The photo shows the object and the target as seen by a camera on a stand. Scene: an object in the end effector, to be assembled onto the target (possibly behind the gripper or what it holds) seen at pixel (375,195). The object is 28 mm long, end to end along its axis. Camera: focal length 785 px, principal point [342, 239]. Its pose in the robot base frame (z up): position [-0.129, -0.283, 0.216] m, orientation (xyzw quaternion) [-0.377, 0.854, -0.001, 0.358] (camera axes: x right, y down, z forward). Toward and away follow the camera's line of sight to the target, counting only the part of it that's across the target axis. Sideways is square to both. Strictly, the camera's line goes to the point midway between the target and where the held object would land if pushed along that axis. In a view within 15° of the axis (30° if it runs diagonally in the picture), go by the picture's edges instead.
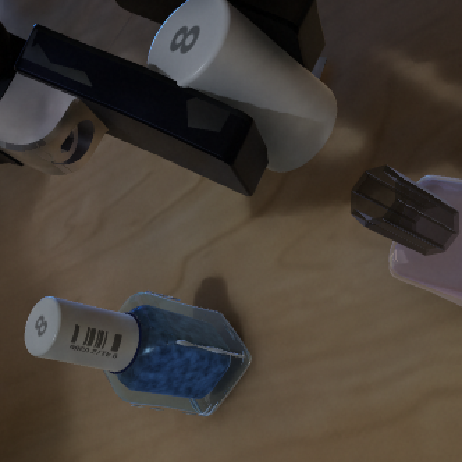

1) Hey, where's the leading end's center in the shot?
[296, 127]

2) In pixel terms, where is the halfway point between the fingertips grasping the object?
[280, 95]

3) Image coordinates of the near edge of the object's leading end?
[326, 143]

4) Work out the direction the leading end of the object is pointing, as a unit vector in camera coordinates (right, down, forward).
[0.57, 0.38, 0.73]

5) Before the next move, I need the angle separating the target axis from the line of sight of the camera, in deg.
41 deg

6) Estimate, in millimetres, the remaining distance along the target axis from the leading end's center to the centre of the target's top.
29.6 mm

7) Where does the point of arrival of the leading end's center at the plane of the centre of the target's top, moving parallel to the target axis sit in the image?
[391, 182]

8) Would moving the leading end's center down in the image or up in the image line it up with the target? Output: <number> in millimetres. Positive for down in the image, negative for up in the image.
+4.1

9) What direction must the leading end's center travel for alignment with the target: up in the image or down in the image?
down

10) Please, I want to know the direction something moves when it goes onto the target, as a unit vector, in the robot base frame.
[0.00, 0.00, -1.00]

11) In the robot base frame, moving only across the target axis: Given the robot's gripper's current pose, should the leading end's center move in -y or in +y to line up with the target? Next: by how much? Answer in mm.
+y, 4.5 mm

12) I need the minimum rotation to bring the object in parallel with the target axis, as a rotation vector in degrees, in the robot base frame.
[-6, -3, 0]

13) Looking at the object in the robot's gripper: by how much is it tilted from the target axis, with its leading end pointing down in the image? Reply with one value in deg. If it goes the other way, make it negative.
+6

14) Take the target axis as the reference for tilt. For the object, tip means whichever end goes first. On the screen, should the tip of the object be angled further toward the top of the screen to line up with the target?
Yes

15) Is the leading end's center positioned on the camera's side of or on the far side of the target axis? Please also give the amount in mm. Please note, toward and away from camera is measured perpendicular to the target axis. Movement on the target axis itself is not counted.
camera's side, 2.1 mm

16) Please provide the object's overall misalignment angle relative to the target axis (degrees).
7 deg
